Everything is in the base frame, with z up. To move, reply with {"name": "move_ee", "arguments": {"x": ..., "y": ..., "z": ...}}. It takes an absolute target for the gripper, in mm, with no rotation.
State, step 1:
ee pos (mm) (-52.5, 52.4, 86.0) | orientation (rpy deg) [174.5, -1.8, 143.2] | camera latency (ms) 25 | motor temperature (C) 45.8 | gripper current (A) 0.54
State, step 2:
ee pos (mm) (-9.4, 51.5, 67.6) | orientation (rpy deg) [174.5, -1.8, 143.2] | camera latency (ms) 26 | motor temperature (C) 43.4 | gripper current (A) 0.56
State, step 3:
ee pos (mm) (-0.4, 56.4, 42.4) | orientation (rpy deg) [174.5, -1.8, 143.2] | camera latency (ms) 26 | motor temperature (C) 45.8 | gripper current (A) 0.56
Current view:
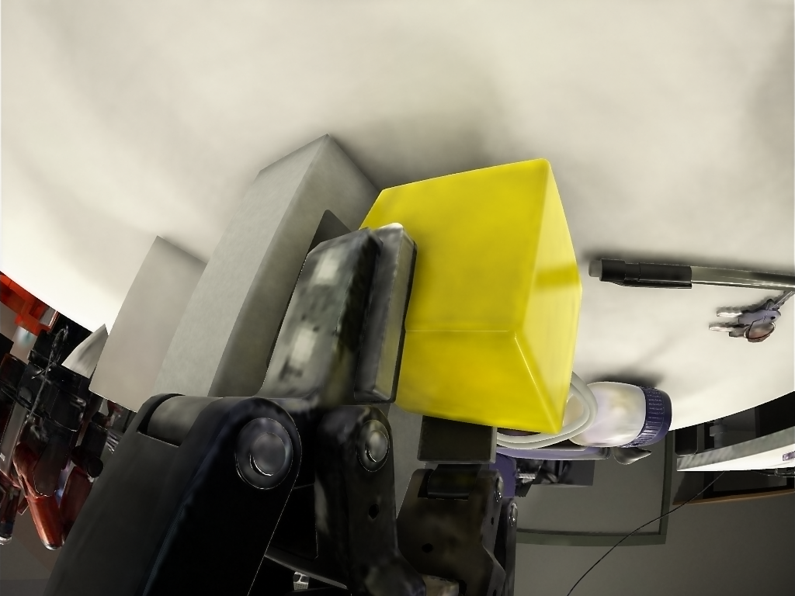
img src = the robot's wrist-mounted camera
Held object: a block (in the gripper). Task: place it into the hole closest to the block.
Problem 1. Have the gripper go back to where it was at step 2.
{"name": "move_ee", "arguments": {"x": -9.4, "y": 51.5, "z": 67.6}}
